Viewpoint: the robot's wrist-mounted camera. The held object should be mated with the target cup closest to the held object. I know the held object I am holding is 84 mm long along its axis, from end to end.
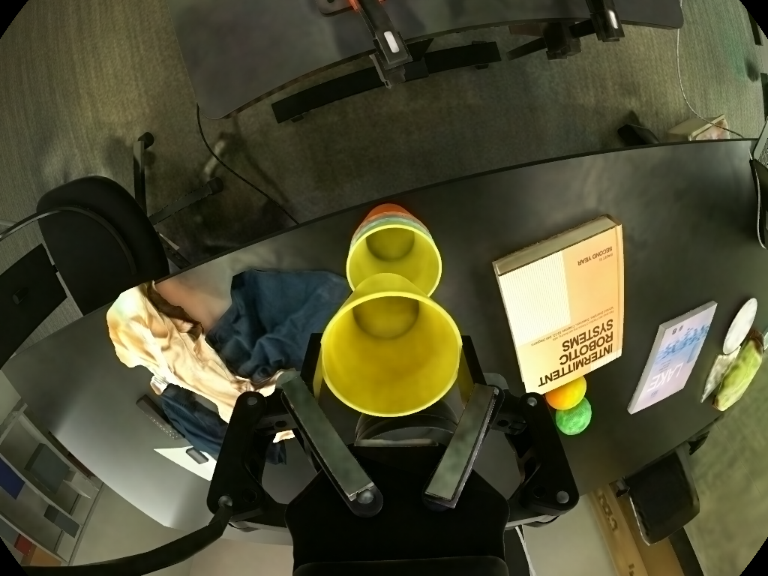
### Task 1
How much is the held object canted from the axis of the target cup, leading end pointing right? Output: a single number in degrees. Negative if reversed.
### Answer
-1

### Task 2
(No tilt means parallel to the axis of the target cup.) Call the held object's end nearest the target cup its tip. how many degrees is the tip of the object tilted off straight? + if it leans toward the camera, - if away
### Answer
-12°

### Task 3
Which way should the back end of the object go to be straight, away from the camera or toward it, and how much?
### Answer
Away from the camera, 12 degrees.

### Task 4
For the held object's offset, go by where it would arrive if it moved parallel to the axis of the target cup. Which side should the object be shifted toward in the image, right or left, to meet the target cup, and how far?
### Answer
Right, 9.2 mm

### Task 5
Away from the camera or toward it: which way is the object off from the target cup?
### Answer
away

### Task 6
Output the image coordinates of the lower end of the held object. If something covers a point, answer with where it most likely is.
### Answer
[385, 307]

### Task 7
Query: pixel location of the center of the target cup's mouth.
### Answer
[394, 270]

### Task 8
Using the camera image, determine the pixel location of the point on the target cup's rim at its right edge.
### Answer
[439, 267]

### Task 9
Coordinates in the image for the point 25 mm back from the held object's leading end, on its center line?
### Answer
[387, 319]

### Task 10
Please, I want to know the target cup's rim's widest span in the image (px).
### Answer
90

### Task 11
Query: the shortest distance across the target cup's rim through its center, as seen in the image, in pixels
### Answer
80

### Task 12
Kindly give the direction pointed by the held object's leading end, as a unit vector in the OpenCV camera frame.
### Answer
[-0.03, -0.29, 0.96]

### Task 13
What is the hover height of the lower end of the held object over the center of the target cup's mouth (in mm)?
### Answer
22.9

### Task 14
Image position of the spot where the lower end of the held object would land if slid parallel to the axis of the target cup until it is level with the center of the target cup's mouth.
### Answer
[385, 292]
